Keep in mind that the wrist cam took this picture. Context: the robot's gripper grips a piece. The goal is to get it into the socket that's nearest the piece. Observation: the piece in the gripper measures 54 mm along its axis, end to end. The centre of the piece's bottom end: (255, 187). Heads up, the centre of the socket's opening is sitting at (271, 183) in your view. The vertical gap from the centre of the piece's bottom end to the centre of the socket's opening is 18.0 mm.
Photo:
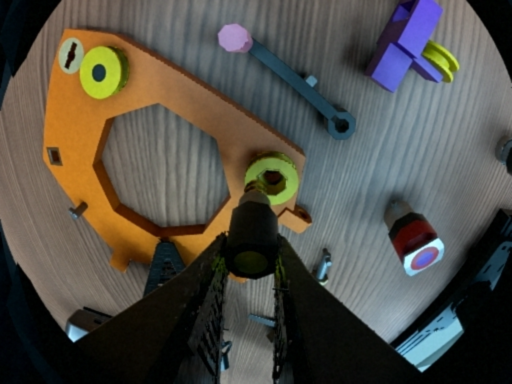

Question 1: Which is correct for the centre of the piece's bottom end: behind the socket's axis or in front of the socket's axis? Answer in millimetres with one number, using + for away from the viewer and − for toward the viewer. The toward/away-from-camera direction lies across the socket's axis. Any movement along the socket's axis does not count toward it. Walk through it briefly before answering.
Leading end at (255, 187), socket at (271, 183)
Gap along the axis ≈ 18.0 mm
Pushed straight in, it lands at (257, 172)
Its miss has a component of 9.8 px toward the viewer
Scale that way ≈ 1.43 px/mm
Offset = 9.8 / 1.43 = 6.9 mm
So: -6.9
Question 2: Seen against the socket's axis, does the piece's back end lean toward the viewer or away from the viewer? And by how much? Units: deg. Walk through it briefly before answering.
Leading end at (255, 187)
50 mm back along its center line: (251, 256)
If it were straight, that would be at (249, 254)
The difference has a component of 1.4 px away from the viewer
At about 1.78 px/mm, that's 1.4 / 1.78 = 0.8 mm
Its back end leans asin(0.8 / 50) = 1° that way, so its leading end points toward the viewer
So: 1 degree away
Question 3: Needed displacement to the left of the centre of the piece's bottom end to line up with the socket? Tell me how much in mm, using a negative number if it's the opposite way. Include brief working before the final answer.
Leading end at (255, 187), socket at (271, 183)
Gap along the axis ≈ 18.0 mm
Pushed straight in, it lands at (257, 172)
Its miss has a component of 14.8 px to the left
Scale that way ≈ 1.62 px/mm
Offset = 14.8 / 1.62 = 9.1 mm
So: -9.1
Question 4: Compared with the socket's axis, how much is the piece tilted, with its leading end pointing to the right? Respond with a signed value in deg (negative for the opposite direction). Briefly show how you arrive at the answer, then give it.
Leading end at (255, 187)
50 mm back along its center line: (251, 256)
If it were straight, that would be at (249, 254)
The difference has a component of 1.2 px to the right
At about 2.61 px/mm, that's 1.2 / 2.61 = 0.5 mm
Its back end leans asin(0.5 / 50) = 1° that way, so its leading end points to the left
So: -1
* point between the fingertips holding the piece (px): (252, 246)
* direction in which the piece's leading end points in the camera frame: [0.03, -0.54, 0.84]
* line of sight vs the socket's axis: 29 degrees
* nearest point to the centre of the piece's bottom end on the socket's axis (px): (271, 198)
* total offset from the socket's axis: 11.4 mm
